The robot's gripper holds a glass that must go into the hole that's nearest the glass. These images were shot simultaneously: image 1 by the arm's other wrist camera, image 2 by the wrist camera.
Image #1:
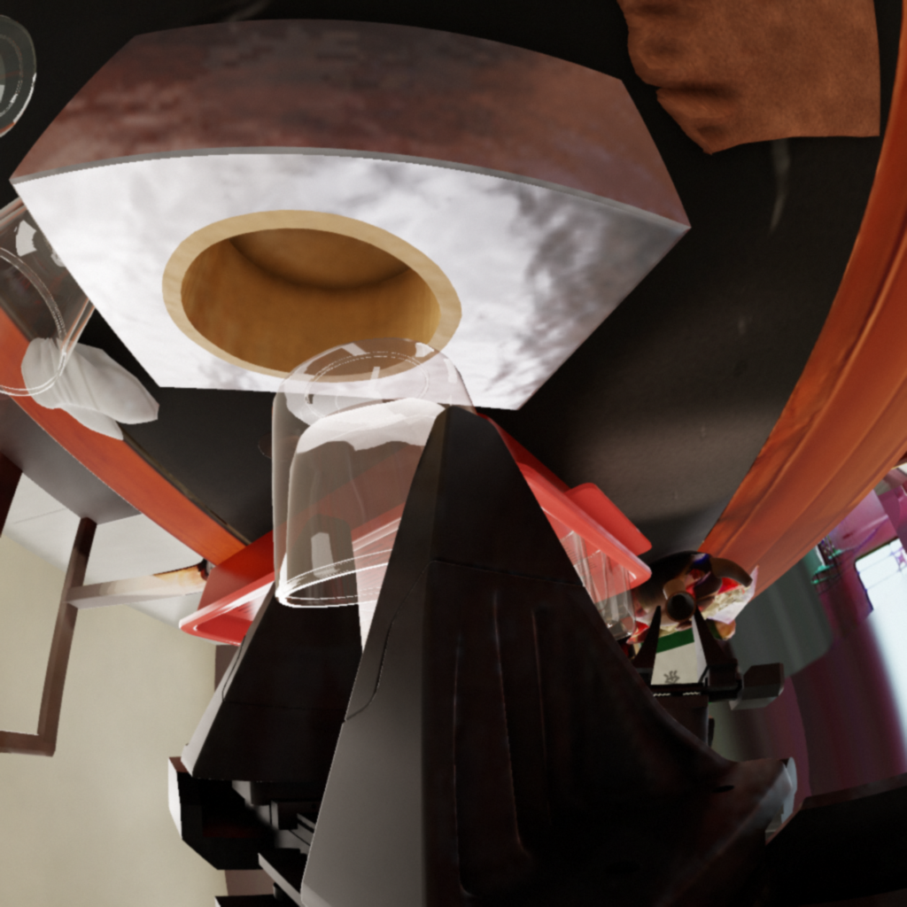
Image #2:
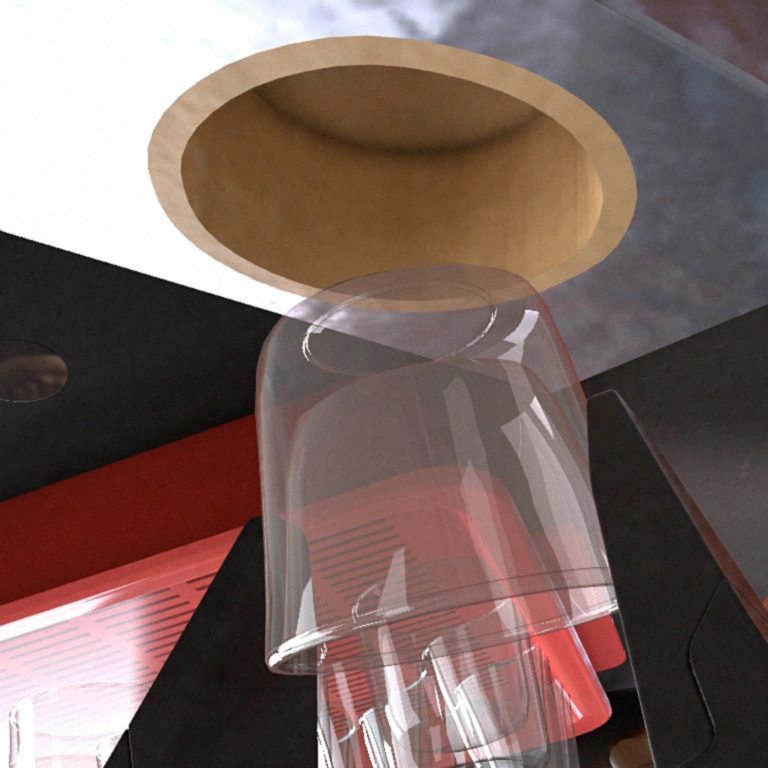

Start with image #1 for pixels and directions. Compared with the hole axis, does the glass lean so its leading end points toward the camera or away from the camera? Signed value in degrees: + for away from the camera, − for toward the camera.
9
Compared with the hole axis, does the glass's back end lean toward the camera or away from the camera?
Toward
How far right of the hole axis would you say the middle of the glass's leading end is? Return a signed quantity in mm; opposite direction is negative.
15.9
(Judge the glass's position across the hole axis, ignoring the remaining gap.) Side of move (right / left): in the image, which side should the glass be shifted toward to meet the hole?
Left
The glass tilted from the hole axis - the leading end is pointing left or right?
Left
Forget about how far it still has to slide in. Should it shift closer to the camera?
Yes
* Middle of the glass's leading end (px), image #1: [369, 388]
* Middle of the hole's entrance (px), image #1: [307, 319]
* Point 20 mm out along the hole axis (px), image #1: [294, 407]
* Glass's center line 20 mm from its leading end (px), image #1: [382, 462]
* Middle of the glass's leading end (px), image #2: [403, 327]
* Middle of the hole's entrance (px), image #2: [390, 208]
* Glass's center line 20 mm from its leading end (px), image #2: [426, 446]
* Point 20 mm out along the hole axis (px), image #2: [378, 345]
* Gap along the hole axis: 5.9 mm
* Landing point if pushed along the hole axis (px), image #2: [405, 294]
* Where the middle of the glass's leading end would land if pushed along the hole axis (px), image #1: [371, 367]
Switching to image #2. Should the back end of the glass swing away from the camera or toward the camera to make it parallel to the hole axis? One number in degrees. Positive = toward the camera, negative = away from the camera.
-2
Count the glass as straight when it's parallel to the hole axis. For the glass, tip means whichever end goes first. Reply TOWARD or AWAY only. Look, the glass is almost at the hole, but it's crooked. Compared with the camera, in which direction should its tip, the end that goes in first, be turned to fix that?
TOWARD
